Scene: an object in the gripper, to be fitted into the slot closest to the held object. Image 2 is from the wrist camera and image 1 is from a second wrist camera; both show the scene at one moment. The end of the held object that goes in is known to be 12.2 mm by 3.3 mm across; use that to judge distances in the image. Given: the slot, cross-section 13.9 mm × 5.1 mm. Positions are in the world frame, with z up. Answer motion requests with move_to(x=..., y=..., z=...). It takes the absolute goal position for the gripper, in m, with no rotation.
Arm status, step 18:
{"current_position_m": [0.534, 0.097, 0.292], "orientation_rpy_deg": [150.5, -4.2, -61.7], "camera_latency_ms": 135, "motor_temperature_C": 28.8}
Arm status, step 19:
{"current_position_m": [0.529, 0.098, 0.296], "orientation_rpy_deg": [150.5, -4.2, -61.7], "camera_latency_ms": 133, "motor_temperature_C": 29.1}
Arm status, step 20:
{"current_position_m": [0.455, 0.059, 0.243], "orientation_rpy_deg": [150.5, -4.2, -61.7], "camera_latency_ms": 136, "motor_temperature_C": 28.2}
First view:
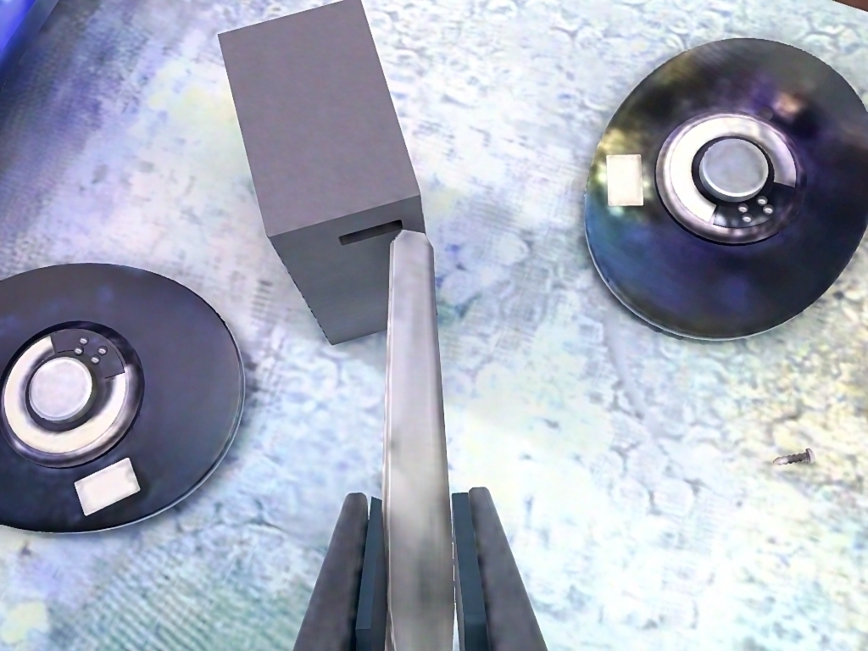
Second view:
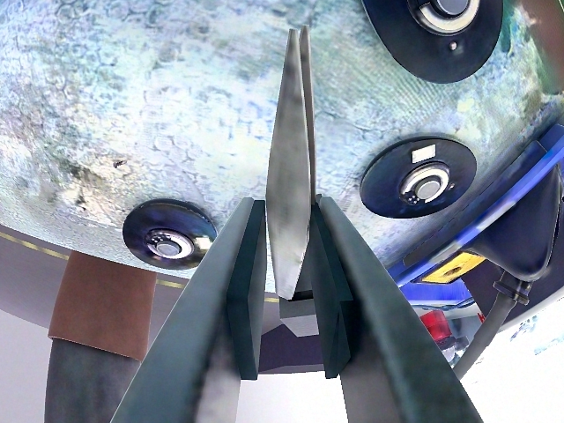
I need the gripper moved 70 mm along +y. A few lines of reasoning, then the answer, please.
Now at [0.455, 0.059, 0.243]
Move by [0.000, 0.070, 0.000]
x: 0.455 + 0.000 = 0.455
y: 0.059 + 0.070 = 0.129
z: 0.243 + 0.000 = 0.243
Final answer: move_to(x=0.455, y=0.129, z=0.243)
